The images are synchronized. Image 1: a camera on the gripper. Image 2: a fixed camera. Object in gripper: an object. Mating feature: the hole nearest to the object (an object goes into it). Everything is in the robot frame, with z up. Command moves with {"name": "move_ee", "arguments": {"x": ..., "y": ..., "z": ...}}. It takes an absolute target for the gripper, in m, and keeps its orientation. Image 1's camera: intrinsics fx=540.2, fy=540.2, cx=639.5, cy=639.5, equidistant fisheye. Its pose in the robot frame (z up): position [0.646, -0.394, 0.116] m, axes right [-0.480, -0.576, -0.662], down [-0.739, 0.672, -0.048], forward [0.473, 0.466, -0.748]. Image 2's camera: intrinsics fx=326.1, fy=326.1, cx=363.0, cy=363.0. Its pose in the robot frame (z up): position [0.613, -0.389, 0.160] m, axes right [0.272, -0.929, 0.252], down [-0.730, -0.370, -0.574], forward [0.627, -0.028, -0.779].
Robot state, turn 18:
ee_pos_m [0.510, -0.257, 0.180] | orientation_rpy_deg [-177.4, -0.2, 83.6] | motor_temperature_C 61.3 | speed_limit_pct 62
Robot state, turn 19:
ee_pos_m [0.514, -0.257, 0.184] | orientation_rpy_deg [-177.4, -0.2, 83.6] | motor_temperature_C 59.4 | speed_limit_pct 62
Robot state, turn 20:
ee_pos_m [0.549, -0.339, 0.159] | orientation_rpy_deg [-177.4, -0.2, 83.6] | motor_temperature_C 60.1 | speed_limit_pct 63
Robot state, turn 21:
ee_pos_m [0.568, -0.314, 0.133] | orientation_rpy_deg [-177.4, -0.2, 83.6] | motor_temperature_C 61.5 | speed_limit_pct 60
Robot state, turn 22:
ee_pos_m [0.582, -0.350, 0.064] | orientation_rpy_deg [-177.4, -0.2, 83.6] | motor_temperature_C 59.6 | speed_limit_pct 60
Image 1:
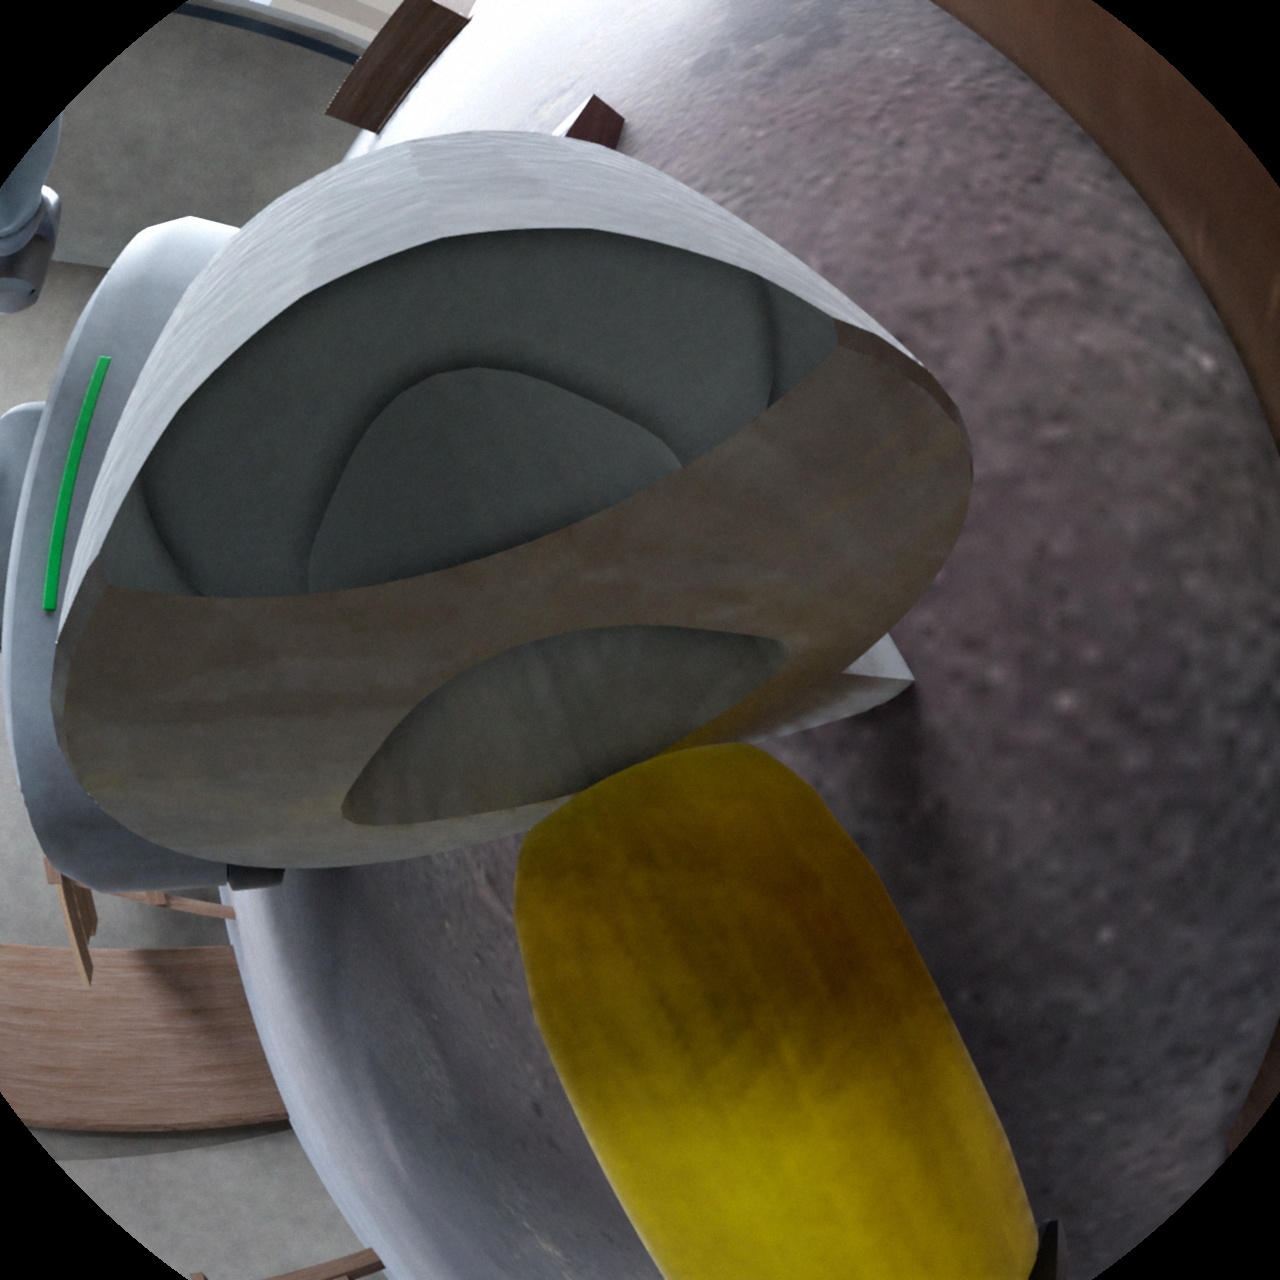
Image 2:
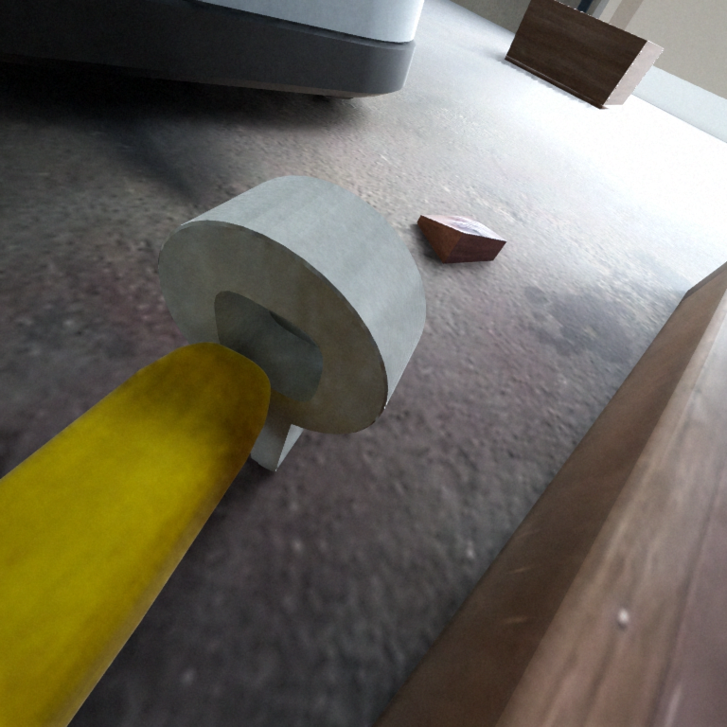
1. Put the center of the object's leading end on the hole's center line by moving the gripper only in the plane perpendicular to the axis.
{"name": "move_ee", "arguments": {"x": 0.581, "y": -0.358, "z": 0.078}}
